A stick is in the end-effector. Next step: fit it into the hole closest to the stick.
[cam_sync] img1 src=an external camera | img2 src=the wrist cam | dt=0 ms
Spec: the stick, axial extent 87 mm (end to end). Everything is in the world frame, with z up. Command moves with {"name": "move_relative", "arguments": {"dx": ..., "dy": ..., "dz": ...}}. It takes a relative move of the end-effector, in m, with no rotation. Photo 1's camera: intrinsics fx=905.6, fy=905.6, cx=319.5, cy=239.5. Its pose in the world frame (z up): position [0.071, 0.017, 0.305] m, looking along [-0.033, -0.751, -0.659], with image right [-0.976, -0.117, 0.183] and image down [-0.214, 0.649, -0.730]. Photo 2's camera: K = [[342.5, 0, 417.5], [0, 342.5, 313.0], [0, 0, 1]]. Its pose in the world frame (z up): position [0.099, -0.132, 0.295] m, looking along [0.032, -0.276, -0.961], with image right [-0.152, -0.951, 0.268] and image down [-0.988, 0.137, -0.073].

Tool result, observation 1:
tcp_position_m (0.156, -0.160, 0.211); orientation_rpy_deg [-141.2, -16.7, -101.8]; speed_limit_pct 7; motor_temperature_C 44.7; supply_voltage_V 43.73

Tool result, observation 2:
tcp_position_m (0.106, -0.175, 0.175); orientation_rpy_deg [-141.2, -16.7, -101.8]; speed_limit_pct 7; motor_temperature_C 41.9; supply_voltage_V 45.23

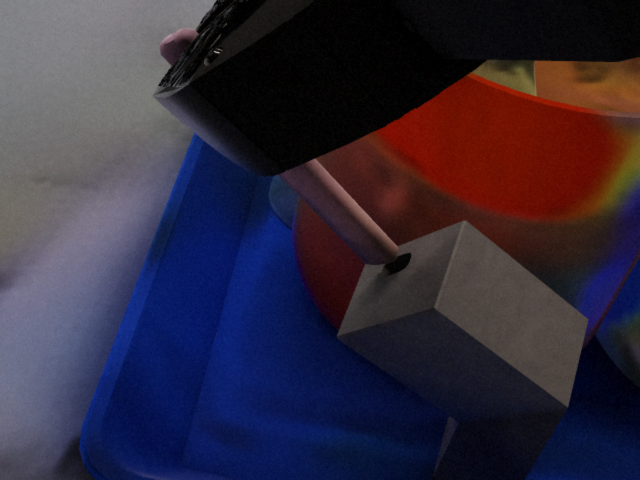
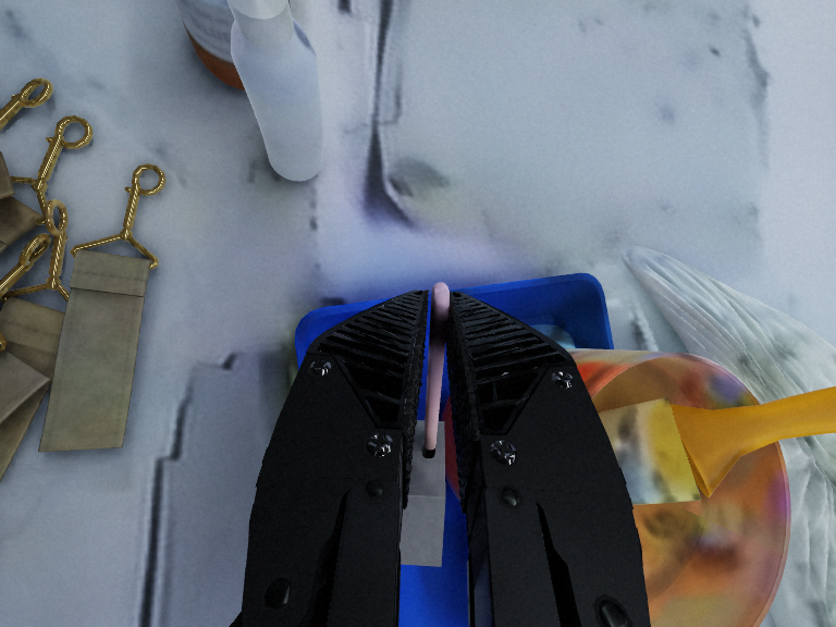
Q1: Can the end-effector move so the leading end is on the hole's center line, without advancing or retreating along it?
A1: {"name": "move_relative", "arguments": {"dx": -0.001, "dy": 0.001, "dz": 0.001}}
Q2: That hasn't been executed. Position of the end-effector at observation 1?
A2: (0.156, -0.160, 0.211)
